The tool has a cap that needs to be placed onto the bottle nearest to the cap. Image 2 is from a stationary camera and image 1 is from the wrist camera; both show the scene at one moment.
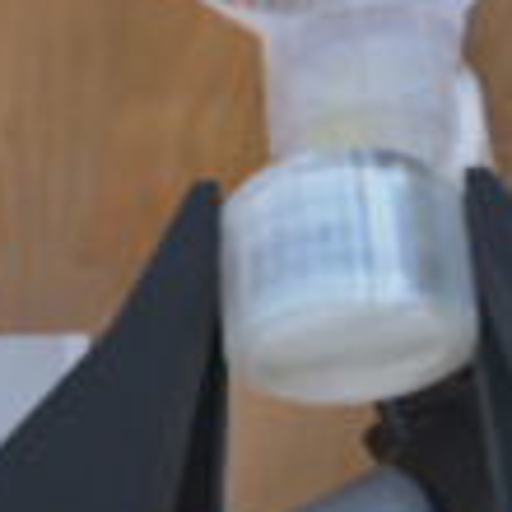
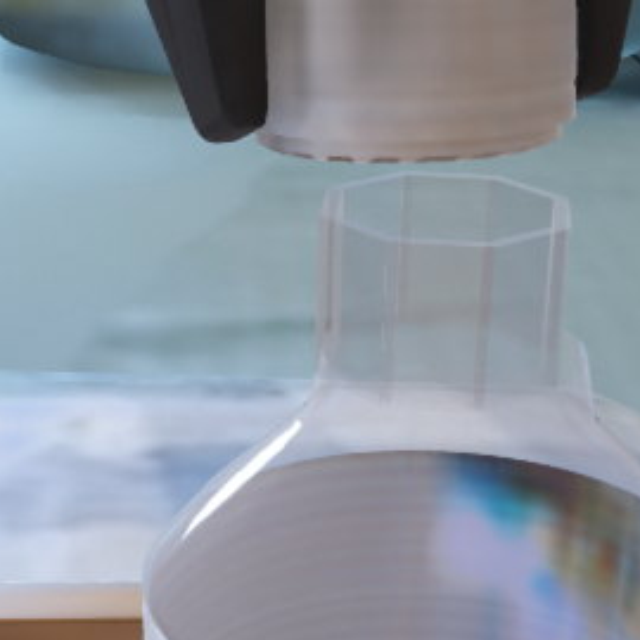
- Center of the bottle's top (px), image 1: [368, 150]
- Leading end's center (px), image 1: [339, 205]
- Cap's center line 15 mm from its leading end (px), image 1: [350, 320]
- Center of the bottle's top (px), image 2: [445, 206]
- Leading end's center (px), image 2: [408, 141]
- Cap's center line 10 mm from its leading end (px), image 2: [407, 26]
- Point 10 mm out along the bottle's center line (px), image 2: [451, 98]
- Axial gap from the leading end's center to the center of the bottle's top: 6.6 mm
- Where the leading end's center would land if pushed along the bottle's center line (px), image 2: [405, 212]
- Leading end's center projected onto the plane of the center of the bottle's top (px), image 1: [334, 155]

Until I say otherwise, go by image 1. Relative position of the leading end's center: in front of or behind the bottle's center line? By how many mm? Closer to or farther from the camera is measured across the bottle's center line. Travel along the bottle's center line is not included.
Behind, 0.5 mm

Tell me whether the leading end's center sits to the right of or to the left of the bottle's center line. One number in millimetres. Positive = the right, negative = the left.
-4.2

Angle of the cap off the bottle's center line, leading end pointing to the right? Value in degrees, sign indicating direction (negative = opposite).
0

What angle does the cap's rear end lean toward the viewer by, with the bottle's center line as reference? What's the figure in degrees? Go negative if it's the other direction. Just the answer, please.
7

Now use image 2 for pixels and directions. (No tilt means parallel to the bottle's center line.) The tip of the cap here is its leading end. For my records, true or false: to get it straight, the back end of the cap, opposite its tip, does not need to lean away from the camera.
True

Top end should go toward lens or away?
toward

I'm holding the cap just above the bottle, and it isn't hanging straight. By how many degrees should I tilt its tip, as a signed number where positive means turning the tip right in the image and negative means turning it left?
-3°

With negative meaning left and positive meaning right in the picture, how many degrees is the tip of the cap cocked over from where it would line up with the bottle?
3°
